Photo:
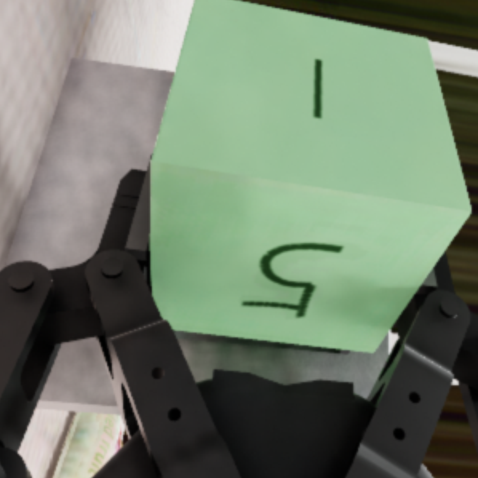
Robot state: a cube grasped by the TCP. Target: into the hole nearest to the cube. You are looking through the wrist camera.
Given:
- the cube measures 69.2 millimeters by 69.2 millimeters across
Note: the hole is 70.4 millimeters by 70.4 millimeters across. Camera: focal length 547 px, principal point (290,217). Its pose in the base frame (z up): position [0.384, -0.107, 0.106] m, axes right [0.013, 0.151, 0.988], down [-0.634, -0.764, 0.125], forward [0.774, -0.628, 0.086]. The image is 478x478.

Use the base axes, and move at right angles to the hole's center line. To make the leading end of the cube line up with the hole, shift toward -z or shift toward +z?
-z

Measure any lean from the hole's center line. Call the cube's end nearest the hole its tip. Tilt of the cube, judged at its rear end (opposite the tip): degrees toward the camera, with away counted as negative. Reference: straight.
-14°

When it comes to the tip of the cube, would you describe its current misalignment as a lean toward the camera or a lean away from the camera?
Toward

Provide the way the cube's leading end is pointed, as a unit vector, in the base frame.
[0.17, -0.98, -0.05]

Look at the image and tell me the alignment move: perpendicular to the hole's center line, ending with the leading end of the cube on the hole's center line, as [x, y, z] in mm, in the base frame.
[4.1, 1.8, -4.5]

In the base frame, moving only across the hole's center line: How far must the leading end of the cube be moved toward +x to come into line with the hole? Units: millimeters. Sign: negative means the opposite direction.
4.1

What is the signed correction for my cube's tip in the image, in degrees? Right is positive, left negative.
2°

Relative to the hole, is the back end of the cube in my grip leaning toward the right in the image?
Yes

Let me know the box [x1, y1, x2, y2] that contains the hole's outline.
[139, 156, 351, 354]

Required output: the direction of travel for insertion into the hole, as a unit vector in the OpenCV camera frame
[-0.13, 0.45, 0.89]

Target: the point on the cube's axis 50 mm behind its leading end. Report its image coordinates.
(300,143)

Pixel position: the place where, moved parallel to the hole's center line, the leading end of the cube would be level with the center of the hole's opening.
(266,261)

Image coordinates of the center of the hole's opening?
(255,248)

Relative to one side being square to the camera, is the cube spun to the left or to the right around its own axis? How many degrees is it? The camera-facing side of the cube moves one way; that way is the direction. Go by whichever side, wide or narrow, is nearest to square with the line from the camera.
Right, 10 degrees

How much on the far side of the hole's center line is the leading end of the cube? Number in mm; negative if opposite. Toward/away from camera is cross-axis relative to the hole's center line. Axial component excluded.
-4.0

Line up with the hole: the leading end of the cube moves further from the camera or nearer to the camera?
Further

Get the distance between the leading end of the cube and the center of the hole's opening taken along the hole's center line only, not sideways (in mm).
10.7 mm

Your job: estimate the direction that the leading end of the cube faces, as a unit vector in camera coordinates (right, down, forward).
[-0.20, 0.63, 0.75]

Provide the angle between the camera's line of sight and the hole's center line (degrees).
24 degrees
